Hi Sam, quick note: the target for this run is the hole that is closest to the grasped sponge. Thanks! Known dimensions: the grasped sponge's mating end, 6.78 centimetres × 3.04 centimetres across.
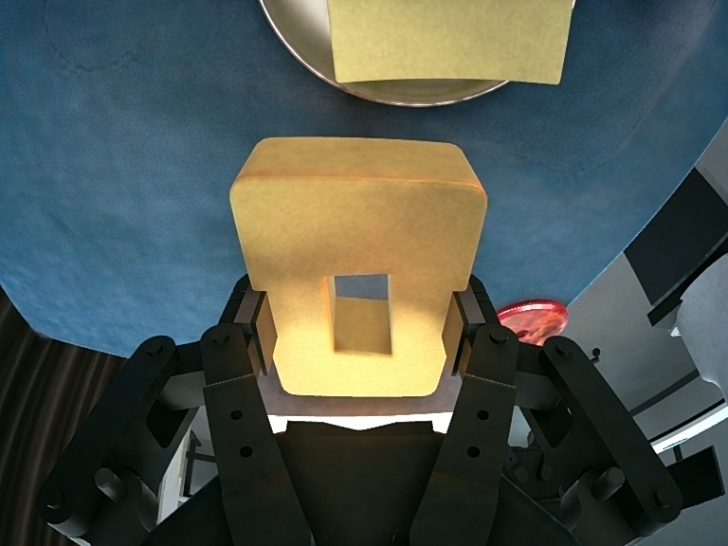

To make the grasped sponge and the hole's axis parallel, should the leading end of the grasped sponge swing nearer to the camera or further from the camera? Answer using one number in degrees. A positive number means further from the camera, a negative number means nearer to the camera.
7

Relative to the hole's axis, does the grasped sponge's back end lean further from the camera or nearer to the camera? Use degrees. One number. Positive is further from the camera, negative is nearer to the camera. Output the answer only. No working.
7

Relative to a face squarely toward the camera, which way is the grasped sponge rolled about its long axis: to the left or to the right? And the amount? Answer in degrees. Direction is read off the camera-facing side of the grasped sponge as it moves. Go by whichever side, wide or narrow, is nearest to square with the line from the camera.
Right, 2°

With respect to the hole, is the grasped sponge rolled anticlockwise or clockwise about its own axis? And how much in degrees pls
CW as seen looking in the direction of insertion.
0°

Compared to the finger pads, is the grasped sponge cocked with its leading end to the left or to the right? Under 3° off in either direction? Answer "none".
none

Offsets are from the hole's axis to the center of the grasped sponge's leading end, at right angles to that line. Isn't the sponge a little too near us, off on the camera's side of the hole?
Yes

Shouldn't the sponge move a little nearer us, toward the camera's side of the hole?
No

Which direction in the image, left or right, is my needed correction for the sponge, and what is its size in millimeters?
Left, 2 mm

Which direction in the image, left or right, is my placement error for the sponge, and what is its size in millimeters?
Right, 2 mm

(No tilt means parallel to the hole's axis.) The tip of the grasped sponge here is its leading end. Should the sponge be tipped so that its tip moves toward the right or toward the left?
Its tip should move toward the right.

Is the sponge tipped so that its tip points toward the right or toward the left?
Its tip points toward the left.

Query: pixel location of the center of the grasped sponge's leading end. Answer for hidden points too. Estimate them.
(358,369)

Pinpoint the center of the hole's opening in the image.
(353,364)

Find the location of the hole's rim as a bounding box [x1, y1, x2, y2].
[278, 332, 430, 395]

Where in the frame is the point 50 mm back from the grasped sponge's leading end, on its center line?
(362,293)

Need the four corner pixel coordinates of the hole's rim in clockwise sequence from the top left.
(285,335), (423,332), (430,393), (278,395)

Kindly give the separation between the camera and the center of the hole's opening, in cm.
18.0 cm

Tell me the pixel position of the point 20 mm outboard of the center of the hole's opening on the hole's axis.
(350,343)

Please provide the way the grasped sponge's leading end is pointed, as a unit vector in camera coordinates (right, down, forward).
[-0.04, 0.74, 0.67]

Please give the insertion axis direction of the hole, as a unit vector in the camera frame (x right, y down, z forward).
[0.04, 0.64, 0.76]

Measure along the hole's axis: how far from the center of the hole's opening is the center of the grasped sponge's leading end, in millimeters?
5 mm

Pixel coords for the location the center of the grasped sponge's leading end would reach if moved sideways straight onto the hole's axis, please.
(352,359)

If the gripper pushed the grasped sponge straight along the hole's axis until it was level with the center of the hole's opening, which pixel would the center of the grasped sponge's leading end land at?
(358,373)

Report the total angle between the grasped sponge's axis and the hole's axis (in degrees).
9°
